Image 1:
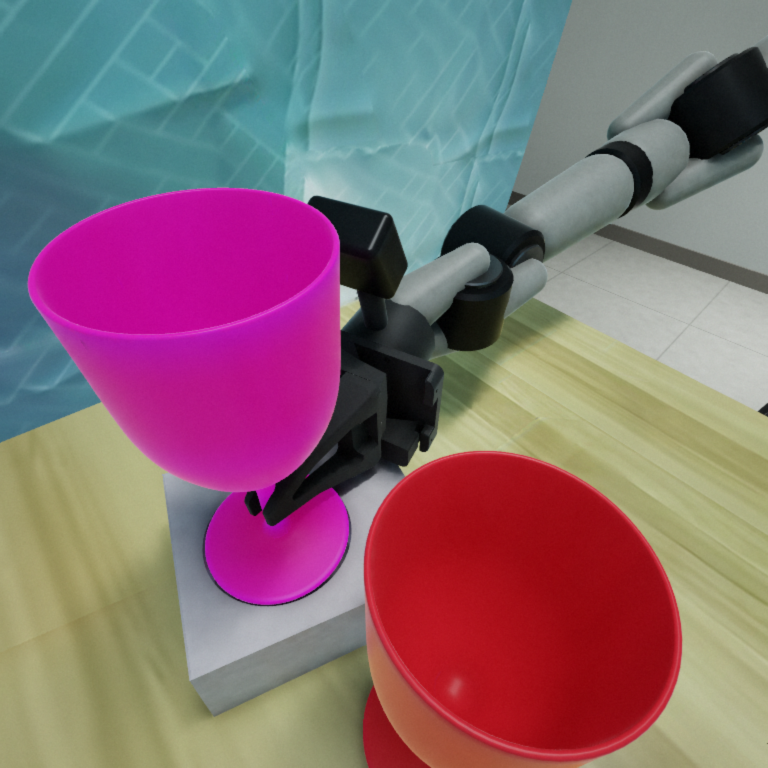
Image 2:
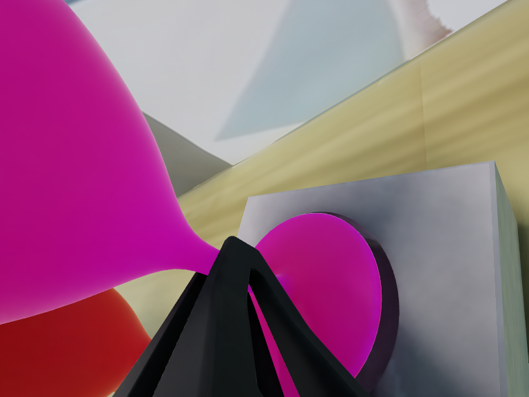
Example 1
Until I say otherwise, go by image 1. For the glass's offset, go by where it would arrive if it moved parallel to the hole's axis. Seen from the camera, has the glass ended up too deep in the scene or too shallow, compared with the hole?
Too shallow
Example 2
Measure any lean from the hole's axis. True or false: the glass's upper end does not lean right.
true
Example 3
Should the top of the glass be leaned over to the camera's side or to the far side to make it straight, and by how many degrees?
To the far side, 3 degrees.
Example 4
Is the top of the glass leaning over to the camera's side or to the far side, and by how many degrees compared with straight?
To the camera's side, 3 degrees.
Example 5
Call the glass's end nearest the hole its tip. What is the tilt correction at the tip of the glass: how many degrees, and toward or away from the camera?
3° toward the camera
